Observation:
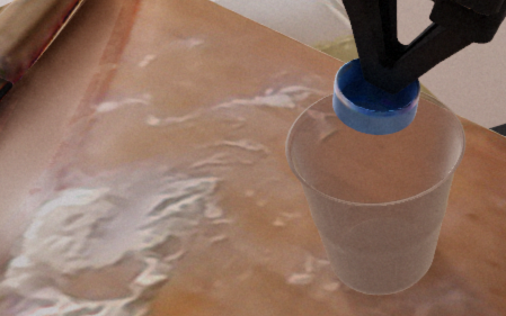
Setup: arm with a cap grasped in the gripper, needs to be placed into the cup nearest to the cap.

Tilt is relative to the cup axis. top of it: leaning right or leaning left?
right
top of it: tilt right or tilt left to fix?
left
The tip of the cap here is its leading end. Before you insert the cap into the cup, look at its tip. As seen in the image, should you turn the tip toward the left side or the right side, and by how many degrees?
The right side, 8.1 degrees
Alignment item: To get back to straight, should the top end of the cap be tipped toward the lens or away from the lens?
The top end should be tipped 3.9° away from the lens.
